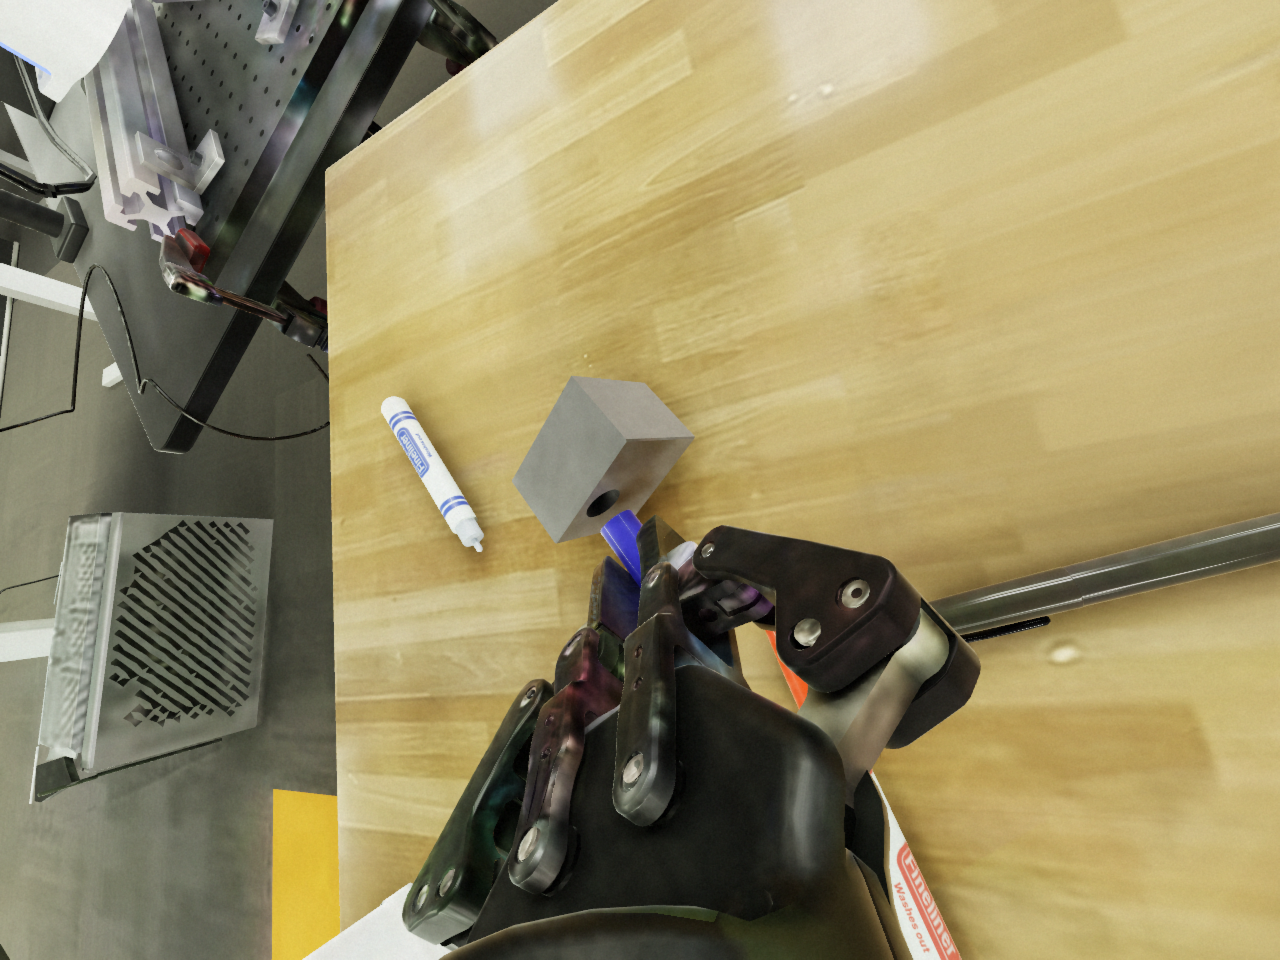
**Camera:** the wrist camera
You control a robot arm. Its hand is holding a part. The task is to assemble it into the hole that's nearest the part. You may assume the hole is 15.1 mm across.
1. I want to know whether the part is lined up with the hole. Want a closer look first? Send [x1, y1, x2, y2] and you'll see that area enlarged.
[560, 470, 660, 570]
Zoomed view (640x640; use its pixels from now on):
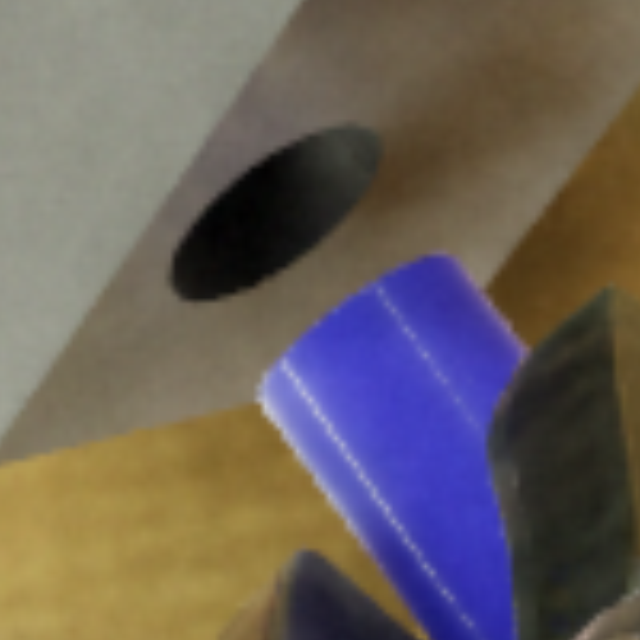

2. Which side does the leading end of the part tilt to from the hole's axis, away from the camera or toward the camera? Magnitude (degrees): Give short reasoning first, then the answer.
Leading end at [357, 327]
10 mm back along its center line: [456, 461]
If it were straight, that would be at [456, 455]
The difference has a component of 6.1 px away from the camera
At about 5.35 px/mm, that's 6.1 / 5.35 = 1.1 mm
Its tail end leans asin(1.1 / 10) = 6° that way, so its leading end points toward the camera
Answer: 6° toward

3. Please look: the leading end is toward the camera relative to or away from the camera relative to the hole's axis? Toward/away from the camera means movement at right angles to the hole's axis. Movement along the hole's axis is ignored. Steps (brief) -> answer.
Leading end at [357, 327], hole at [277, 214]
Gap along the axis ≈ 7.5 mm
Pushed straight in, it lands at [286, 235]
Its miss has a component of 22.7 px away from the camera
Scale that way ≈ 6.59 px/mm
Offset = 22.7 / 6.59 = 3.4 mm
Answer: Away

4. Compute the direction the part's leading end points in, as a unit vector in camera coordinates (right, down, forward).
[-0.59, -0.76, 0.28]

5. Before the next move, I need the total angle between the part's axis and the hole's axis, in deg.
7
